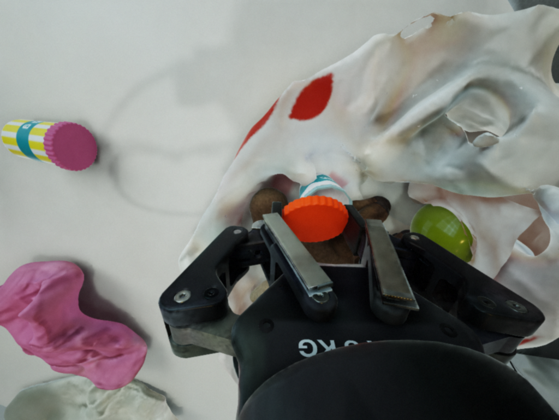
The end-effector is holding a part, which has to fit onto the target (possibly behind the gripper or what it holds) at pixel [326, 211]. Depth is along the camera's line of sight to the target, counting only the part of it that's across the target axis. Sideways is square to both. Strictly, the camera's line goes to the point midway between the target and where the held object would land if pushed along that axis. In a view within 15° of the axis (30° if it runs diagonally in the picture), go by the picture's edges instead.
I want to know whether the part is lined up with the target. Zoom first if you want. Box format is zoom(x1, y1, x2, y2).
zoom(210, 120, 350, 260)
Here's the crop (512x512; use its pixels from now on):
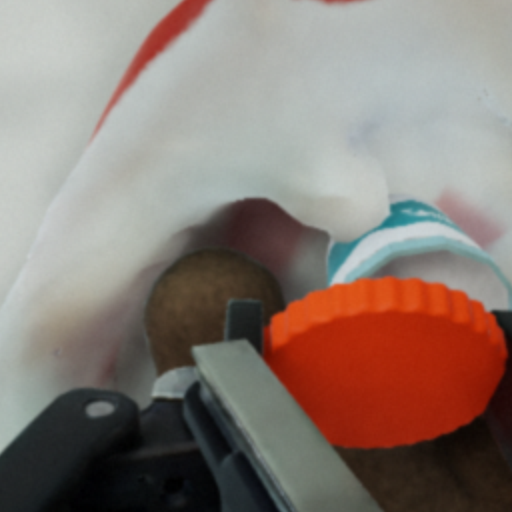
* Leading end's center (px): [375, 356]
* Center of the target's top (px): [426, 335]
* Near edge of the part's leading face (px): [332, 282]
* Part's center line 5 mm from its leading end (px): [377, 376]
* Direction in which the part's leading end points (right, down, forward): [0.01, -0.79, 0.61]
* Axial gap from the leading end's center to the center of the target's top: 20.4 mm
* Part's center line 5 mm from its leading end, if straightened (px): [379, 368]
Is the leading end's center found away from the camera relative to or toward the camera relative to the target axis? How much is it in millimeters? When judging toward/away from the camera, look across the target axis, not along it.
10.7 mm toward
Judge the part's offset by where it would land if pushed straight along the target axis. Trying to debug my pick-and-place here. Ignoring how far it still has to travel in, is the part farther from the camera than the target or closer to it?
Closer
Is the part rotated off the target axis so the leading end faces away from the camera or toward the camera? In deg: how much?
23 deg toward
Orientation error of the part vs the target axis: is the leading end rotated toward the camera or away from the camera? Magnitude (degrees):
23 deg toward
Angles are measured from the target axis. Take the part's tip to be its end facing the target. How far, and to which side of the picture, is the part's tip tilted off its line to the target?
10° to the right
